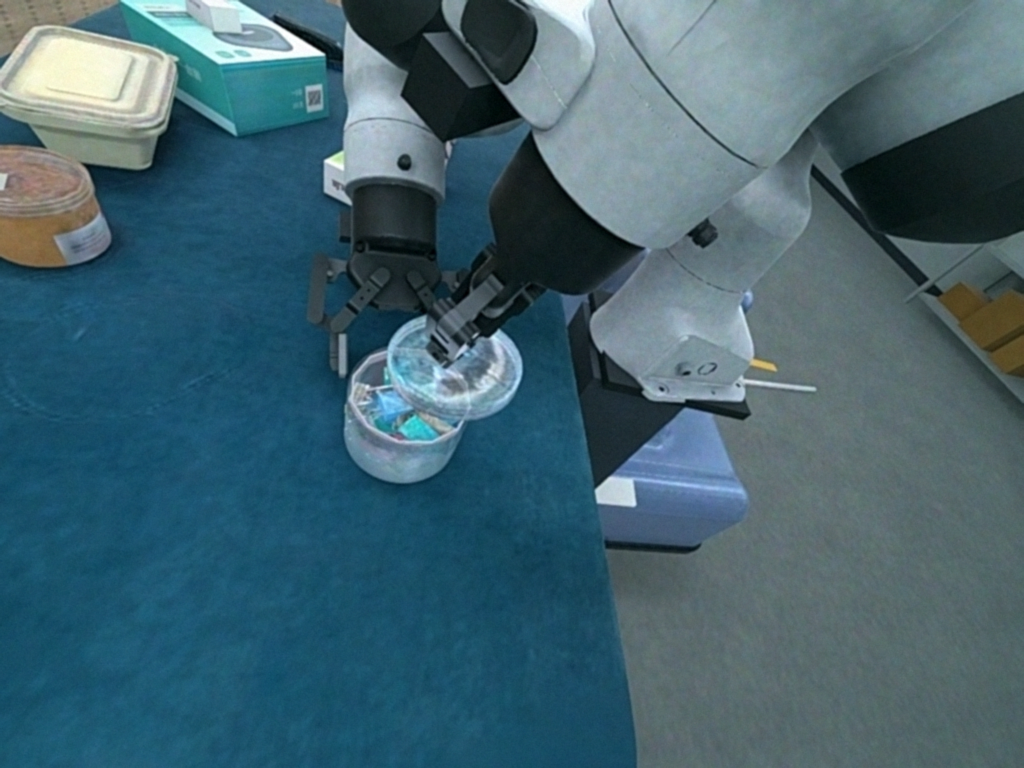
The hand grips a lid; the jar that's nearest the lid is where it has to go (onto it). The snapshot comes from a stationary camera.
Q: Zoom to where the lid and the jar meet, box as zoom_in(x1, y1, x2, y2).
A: zoom_in(260, 210, 610, 560)
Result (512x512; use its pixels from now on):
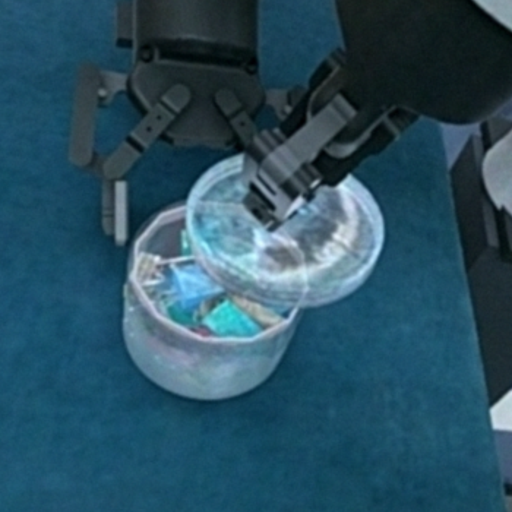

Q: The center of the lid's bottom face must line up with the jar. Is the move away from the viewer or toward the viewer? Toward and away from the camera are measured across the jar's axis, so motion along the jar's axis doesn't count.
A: toward

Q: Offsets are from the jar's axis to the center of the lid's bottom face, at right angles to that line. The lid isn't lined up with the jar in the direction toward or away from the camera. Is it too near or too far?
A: Too far

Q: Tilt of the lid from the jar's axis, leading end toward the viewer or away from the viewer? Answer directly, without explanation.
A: toward

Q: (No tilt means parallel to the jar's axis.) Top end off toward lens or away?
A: away

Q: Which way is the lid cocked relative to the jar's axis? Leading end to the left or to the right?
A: right

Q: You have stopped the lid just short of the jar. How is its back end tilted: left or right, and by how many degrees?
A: Left, 6°

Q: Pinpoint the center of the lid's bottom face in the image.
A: (285, 231)

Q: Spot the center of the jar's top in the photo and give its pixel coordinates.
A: (224, 266)

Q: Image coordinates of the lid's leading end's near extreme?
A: (264, 305)

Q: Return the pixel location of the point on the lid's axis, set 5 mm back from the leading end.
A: (286, 224)

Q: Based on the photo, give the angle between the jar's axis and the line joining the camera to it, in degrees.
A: 37°

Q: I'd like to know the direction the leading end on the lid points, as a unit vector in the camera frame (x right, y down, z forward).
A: [-0.22, 0.65, 0.73]

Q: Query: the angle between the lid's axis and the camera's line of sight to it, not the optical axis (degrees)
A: 43°

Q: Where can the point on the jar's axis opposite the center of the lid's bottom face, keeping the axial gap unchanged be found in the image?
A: (232, 236)

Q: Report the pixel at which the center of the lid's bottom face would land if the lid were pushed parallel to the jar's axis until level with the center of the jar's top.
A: (274, 260)
